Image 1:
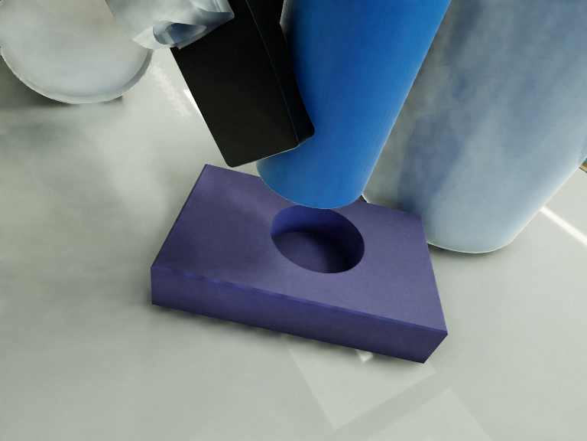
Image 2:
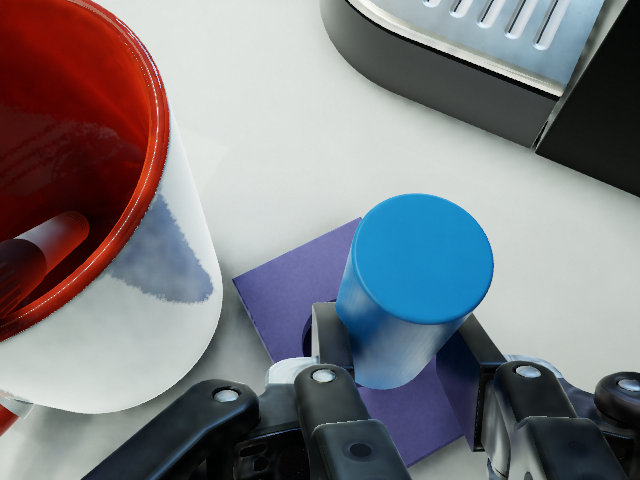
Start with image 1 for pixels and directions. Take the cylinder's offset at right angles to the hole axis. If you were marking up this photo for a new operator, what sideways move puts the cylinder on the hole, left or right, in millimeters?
Right, 7.7 mm
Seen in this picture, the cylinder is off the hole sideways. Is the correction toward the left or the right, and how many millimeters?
Toward the right, 7.7 mm
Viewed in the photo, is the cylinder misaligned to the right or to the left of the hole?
Left
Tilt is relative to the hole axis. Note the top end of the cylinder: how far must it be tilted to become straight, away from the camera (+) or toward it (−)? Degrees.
4.2°
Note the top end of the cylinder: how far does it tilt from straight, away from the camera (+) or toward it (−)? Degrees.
-4.2°
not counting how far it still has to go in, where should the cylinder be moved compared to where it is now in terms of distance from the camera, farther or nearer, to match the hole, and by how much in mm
farther, 5.3 mm
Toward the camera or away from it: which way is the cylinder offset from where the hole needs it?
Toward
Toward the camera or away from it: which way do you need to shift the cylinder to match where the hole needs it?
Away
